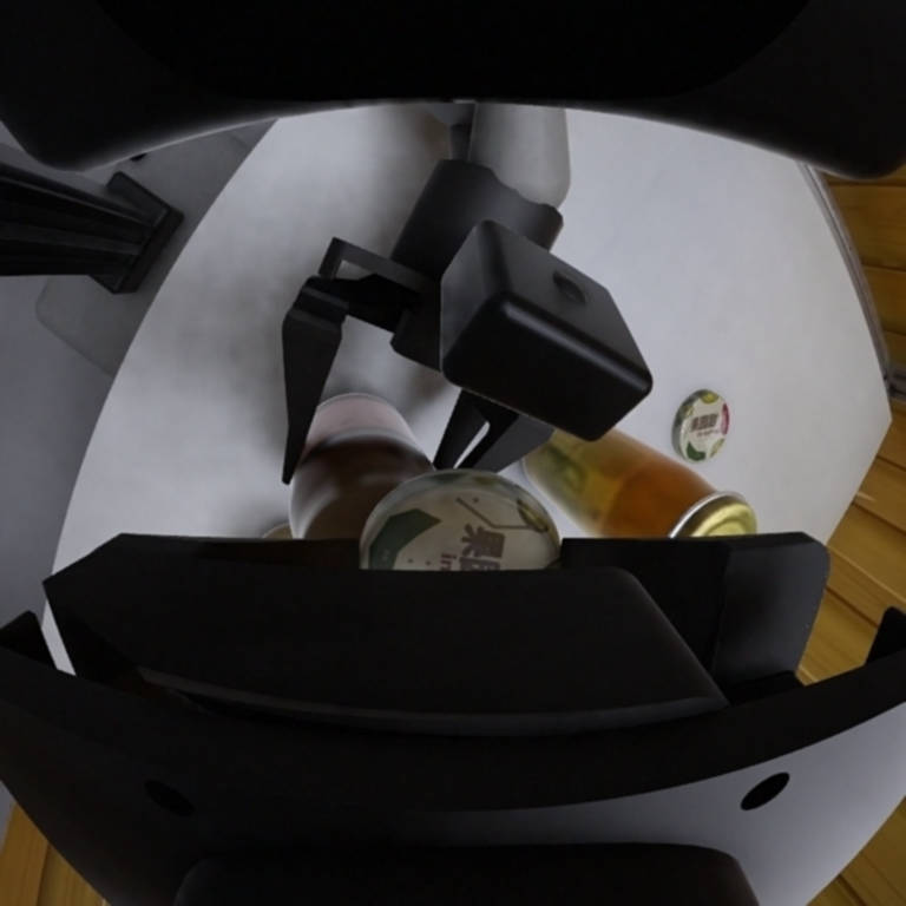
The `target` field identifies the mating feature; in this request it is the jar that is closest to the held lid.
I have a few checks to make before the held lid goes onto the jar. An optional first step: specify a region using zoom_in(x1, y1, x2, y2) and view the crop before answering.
zoom_in(230, 320, 640, 730)
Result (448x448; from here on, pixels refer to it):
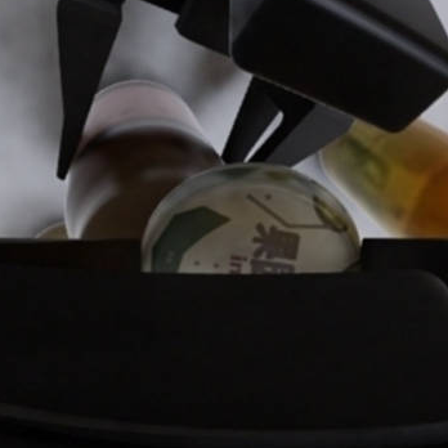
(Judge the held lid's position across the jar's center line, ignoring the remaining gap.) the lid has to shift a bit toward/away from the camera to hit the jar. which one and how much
away, 4 mm
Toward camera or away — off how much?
4 mm toward the camera.
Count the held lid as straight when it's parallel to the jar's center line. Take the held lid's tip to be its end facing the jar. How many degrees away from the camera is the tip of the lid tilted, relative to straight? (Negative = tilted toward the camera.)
9°
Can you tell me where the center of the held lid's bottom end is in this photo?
(251, 265)
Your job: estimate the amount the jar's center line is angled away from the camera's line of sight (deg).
35°
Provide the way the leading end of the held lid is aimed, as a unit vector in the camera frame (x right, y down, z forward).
[0.01, -0.29, 0.96]
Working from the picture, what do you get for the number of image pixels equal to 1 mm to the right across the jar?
3.3
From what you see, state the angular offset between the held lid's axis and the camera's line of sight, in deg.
30°
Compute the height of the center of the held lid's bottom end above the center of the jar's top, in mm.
18 mm
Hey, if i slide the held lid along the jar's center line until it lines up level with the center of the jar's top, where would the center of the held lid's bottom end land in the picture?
(233, 231)
